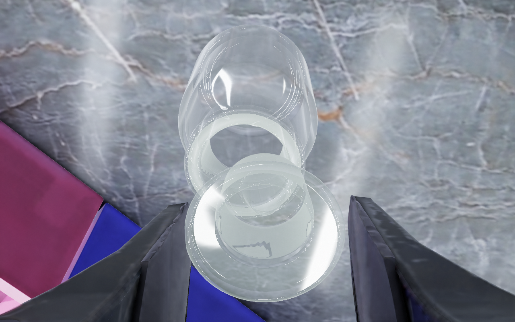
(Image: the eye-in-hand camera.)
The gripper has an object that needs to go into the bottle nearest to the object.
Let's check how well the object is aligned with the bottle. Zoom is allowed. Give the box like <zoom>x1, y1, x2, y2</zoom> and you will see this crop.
<zoom>140, 50, 400, 310</zoom>
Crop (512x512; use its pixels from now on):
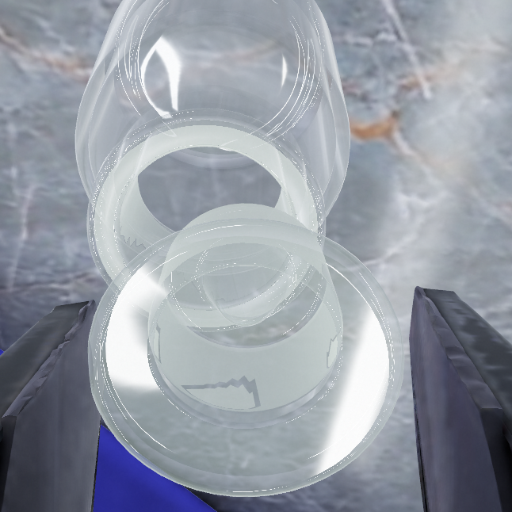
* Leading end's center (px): x=245, y=277
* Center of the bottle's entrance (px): x=206, y=229
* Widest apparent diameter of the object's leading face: 166 px
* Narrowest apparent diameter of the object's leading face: 146 px
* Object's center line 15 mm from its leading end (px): x=245, y=334
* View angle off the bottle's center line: 25°
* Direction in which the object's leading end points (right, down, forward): [0.01, -0.43, 0.91]

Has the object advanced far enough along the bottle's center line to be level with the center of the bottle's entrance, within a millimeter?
No
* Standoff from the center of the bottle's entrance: 8.3 mm
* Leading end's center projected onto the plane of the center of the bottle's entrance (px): x=245, y=250
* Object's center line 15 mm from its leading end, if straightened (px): x=244, y=333

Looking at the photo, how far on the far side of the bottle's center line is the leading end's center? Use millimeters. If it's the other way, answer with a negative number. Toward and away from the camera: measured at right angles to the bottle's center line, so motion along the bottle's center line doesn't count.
+3.1

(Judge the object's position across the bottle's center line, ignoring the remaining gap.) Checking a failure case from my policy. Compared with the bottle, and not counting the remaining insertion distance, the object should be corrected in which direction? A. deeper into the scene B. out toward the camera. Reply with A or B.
B
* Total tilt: 1°
